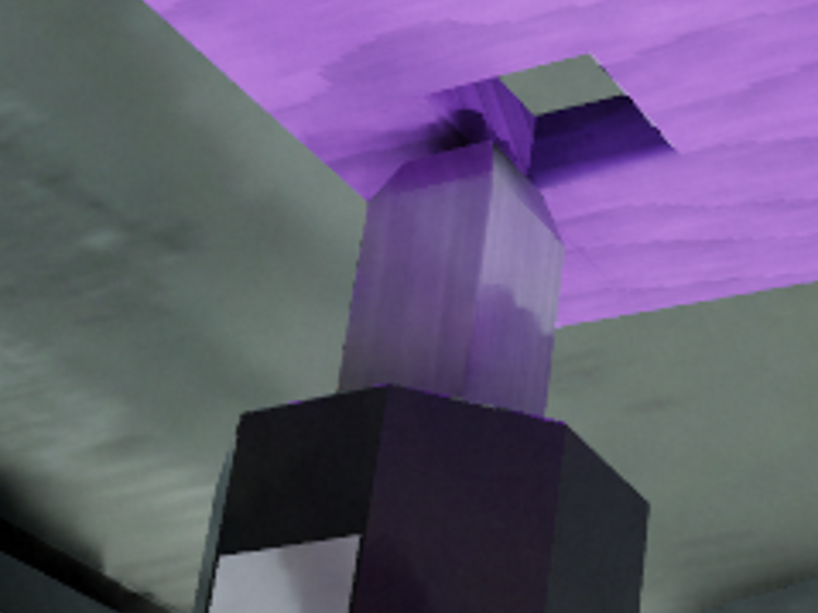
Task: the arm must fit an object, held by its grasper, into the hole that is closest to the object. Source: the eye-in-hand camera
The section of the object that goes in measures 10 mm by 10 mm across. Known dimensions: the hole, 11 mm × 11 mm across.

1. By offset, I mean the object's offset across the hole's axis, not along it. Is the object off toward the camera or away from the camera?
away from the camera
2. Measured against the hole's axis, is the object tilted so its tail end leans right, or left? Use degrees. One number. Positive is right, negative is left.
1
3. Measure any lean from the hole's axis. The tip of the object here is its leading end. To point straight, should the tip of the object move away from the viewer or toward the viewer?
toward
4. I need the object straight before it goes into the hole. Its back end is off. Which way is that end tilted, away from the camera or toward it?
Toward the camera.
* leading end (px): (473,177)
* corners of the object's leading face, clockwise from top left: (391,157), (494,130), (554,196), (453,220)
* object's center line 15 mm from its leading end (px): (446,368)
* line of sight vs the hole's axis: 57°
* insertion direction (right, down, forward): [0.15, -0.91, 0.39]
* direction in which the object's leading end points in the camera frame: [0.14, -0.89, 0.43]
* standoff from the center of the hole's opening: 2.5 mm
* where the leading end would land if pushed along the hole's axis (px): (478,145)
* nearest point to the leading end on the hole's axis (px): (550,158)
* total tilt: 3°
